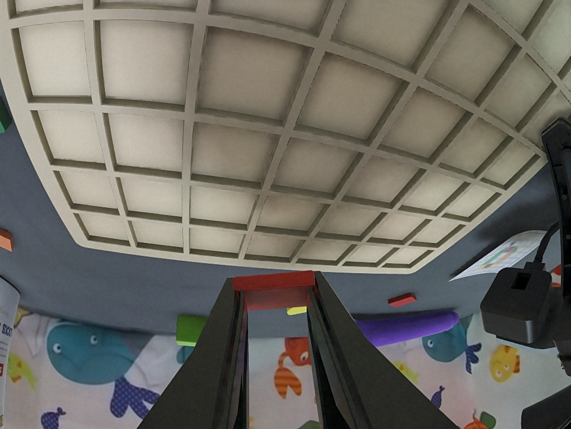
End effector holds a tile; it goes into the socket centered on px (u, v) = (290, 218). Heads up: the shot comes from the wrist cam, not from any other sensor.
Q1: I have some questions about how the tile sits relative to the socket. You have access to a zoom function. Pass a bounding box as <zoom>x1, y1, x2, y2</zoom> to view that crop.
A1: <zoom>180, 100, 390, 310</zoom>
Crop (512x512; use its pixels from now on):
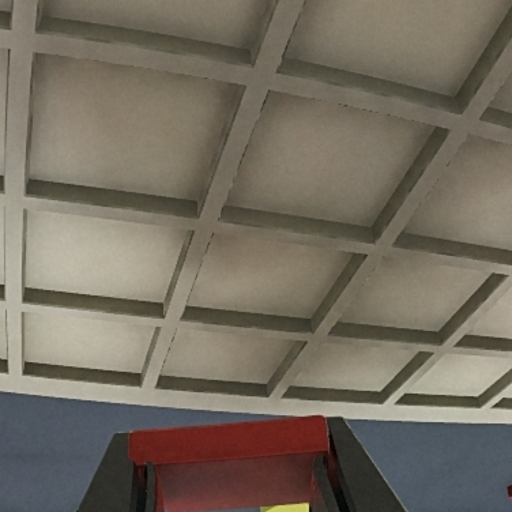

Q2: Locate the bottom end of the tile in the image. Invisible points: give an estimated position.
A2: (236, 454)

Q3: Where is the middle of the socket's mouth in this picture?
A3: (268, 289)

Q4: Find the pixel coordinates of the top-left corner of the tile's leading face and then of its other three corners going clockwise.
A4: (126, 429), (325, 412), (325, 471), (167, 484)

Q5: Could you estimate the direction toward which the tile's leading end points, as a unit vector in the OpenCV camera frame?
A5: [-0.06, -0.83, 0.55]

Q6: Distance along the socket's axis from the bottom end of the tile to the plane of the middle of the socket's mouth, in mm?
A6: 33.7 mm

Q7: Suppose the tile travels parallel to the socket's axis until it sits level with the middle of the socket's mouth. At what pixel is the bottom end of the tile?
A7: (227, 260)

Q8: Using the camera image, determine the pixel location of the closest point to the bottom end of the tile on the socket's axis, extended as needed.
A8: (283, 471)

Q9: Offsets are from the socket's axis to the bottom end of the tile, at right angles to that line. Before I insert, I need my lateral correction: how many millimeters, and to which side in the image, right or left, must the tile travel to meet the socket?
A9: 6.7 mm, right

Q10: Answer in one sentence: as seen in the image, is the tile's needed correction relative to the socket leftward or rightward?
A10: Its needed correction is rightward.

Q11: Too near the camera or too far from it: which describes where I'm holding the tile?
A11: Too near the camera.

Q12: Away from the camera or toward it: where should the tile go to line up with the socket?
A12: Away from it

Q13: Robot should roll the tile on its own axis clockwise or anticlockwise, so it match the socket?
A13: clockwise

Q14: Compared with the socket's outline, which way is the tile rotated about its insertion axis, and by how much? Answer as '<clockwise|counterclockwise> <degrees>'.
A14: counterclockwise 22

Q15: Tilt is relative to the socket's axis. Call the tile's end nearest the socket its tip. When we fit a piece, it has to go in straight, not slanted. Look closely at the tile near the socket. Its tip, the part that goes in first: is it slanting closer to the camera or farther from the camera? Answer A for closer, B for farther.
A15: A

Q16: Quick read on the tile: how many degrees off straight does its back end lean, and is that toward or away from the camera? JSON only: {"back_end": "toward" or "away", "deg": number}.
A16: {"back_end": "away", "deg": 2}

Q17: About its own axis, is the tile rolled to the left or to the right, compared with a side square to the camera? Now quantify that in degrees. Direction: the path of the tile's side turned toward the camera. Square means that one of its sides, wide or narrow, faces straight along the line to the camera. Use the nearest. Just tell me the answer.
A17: 6° left
